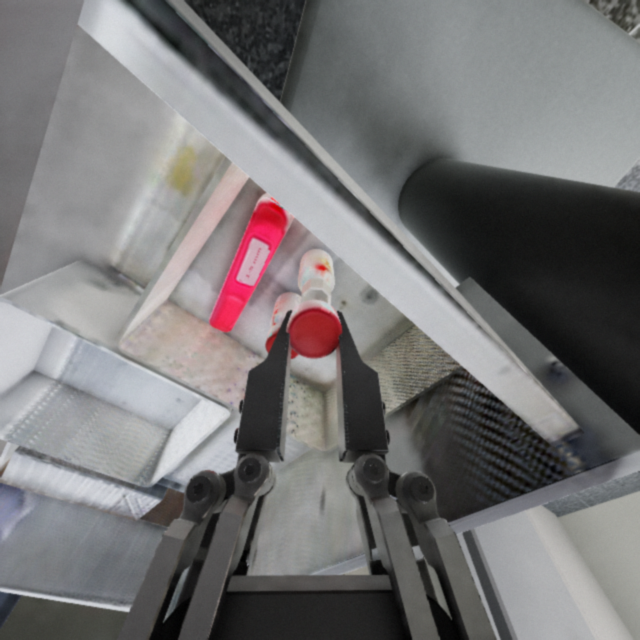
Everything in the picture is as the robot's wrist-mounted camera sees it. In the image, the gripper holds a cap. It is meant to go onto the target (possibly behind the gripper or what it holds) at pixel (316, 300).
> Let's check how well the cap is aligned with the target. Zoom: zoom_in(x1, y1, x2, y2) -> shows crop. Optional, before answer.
zoom_in(250, 240, 400, 390)
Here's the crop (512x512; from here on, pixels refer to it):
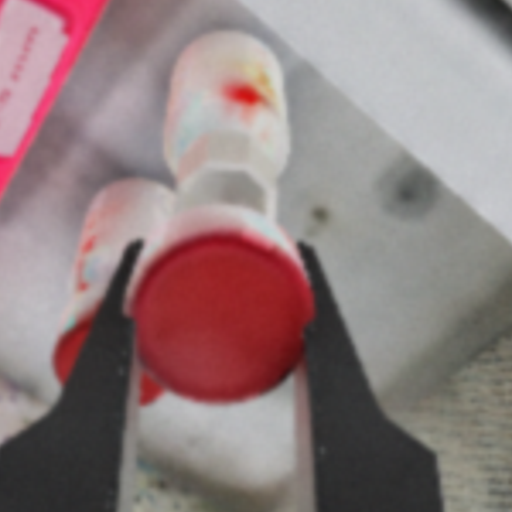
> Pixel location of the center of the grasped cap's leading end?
(219, 287)
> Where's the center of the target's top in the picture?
(226, 207)
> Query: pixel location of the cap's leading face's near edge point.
(221, 202)
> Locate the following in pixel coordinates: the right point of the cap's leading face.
(306, 289)
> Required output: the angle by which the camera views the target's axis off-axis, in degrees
30
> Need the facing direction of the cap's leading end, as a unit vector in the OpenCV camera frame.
[-0.02, -0.30, 0.95]
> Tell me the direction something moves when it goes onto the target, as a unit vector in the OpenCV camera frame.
[0.00, -0.55, 0.83]
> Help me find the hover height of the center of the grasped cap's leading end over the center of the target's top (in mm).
34
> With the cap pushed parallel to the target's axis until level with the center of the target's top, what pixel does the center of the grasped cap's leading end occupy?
(222, 167)
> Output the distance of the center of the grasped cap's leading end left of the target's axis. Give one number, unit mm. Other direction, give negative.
+1
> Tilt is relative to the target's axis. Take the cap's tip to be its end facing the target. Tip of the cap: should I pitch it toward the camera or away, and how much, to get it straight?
Toward, 16°
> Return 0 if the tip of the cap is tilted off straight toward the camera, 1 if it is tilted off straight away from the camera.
1
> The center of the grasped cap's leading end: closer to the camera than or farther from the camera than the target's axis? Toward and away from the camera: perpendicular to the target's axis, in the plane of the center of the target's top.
Closer
